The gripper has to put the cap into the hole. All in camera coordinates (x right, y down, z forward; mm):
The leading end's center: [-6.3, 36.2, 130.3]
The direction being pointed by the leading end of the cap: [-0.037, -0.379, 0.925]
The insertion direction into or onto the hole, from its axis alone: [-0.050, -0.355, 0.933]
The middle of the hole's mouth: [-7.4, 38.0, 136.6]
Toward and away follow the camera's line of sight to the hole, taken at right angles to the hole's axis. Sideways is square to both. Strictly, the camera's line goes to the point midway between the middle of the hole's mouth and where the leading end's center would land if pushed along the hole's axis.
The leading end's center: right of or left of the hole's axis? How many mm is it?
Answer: 0.8 mm right

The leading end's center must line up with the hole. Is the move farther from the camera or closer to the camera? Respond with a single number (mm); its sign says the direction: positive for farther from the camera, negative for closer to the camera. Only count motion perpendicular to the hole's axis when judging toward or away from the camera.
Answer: 3.9

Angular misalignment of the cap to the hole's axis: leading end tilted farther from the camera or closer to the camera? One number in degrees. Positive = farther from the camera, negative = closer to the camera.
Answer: -1.5

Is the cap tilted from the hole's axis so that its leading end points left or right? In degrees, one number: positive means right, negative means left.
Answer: 0.7
